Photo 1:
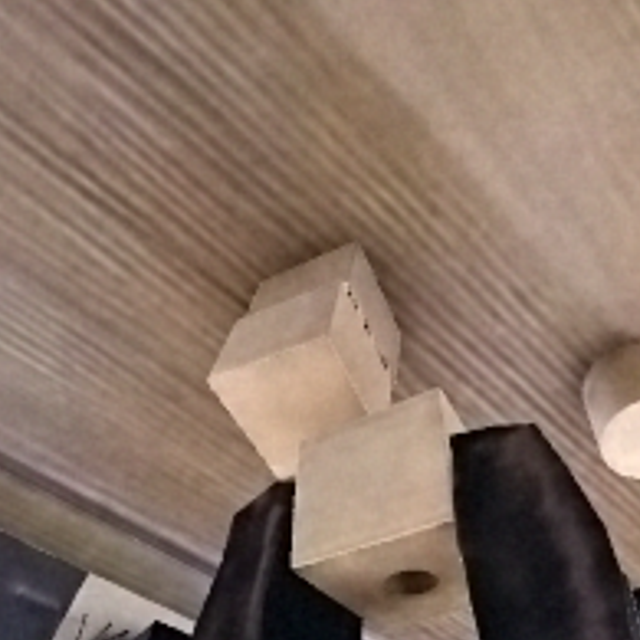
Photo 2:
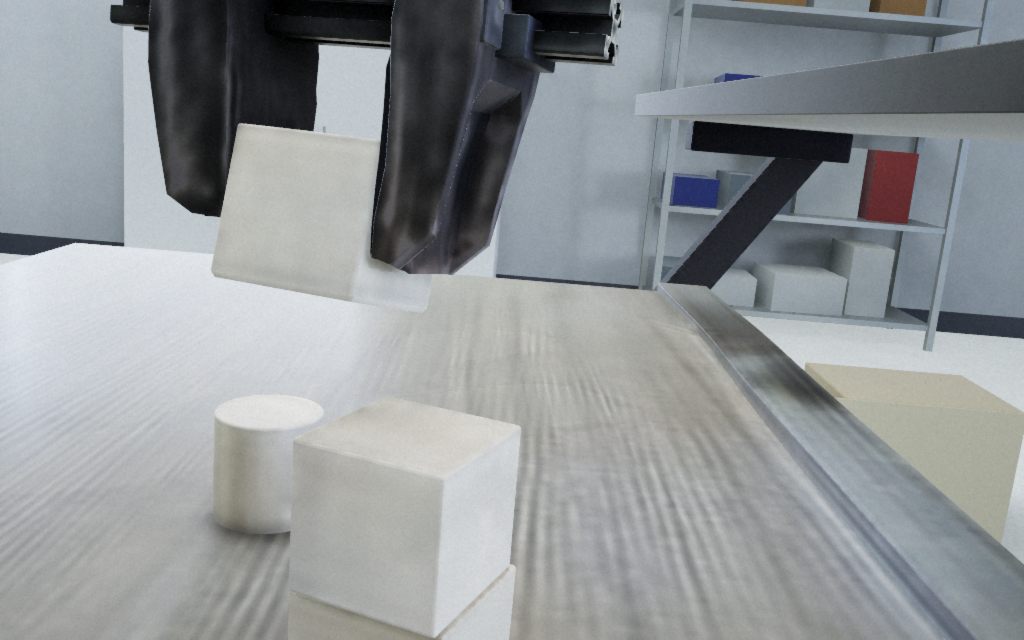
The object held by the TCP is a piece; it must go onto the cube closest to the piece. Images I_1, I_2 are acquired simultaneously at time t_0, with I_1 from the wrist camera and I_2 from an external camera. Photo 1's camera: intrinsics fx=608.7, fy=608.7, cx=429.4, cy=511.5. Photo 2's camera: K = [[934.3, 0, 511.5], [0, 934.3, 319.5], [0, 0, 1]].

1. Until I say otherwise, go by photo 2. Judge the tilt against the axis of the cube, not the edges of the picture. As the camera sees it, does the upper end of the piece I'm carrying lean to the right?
Yes
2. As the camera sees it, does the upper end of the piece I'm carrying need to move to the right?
No
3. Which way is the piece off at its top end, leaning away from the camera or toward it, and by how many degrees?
Away from the camera, 11°
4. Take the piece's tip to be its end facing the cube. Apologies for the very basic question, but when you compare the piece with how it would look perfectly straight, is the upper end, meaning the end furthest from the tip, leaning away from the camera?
Yes
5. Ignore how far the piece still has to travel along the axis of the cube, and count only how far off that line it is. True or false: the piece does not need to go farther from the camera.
True
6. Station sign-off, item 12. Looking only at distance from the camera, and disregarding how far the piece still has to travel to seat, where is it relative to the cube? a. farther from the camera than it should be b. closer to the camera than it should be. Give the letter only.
a
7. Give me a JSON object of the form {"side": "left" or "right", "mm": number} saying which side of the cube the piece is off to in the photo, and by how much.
{"side": "left", "mm": 17.0}
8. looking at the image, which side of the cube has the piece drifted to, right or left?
left
